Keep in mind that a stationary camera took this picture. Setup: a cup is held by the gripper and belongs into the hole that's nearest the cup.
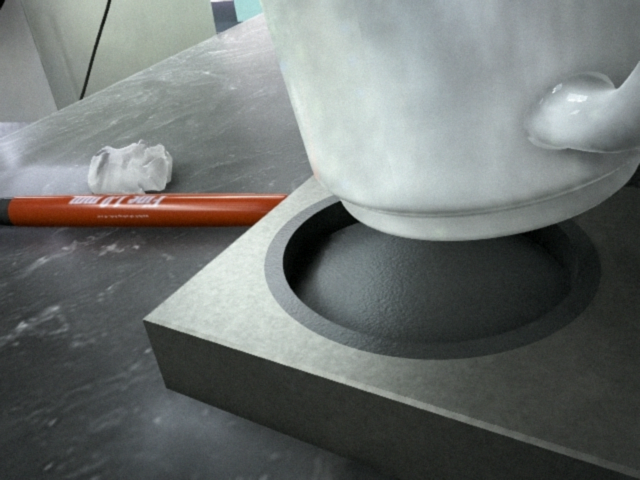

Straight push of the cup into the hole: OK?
Not yet. Swing the cup's top 9° right, pivoting on its bottom. Shift the cup 13.1 mm left and 1.8 mm farther from the camera. Then guide it straight in.
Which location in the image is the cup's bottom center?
(477, 168)
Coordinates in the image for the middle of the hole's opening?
(422, 246)
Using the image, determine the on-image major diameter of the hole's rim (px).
295 px
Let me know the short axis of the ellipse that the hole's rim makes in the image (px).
157 px
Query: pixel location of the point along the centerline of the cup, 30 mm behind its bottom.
(461, 41)
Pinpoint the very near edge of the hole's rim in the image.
(412, 342)
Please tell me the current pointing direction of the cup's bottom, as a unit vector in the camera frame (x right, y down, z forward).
[0.26, 0.84, 0.48]
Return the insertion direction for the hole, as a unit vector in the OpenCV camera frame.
[0.10, 0.85, 0.51]
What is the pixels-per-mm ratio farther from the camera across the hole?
2.0
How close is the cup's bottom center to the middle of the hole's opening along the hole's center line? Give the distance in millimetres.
23.6 mm
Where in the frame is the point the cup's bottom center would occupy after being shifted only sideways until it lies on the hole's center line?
(422, 165)
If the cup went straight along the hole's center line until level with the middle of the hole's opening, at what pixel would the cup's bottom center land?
(472, 251)
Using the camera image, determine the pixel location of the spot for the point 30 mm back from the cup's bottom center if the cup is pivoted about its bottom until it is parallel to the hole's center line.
(485, 37)
